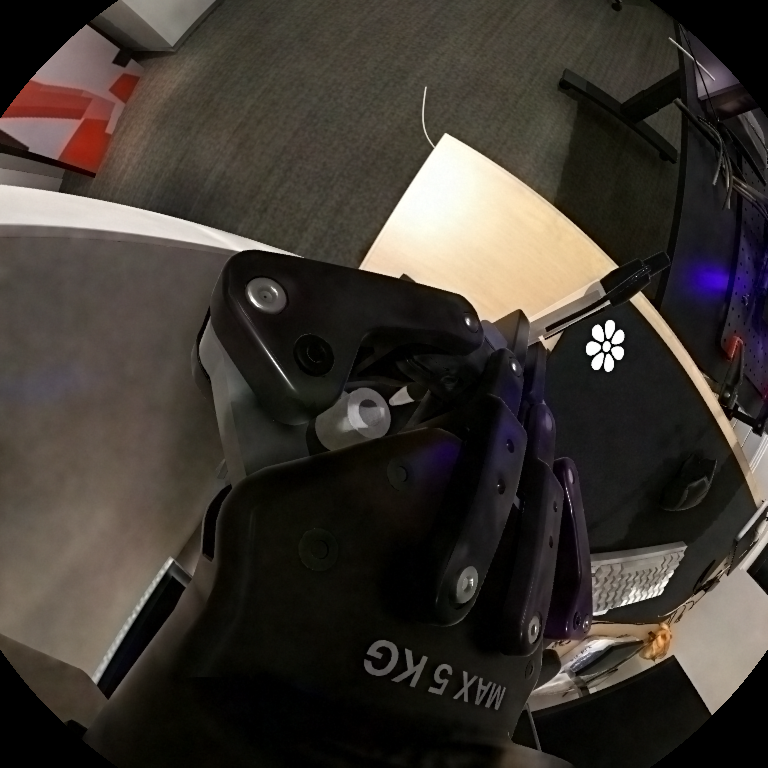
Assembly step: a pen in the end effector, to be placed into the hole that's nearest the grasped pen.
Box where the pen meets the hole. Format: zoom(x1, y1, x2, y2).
zoom(340, 370, 440, 470)
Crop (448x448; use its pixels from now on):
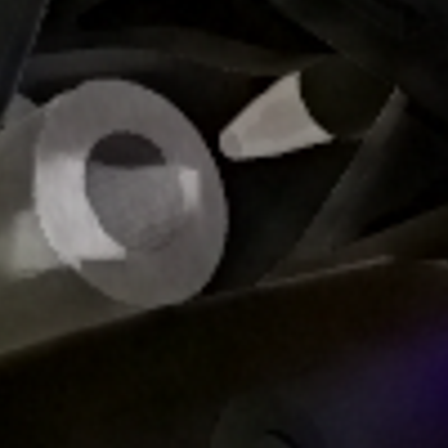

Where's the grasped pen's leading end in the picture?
[230, 145]

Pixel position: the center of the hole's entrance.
[135, 191]

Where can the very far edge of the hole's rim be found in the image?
[177, 171]

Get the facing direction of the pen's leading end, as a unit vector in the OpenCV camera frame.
[-0.64, 0.36, 0.68]

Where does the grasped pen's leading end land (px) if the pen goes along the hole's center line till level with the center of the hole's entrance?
[116, 200]

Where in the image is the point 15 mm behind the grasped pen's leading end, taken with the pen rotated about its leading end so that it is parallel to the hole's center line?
[318, 102]

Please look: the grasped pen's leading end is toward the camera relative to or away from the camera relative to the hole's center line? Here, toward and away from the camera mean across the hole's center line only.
toward

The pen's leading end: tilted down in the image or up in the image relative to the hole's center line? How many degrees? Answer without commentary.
0 deg
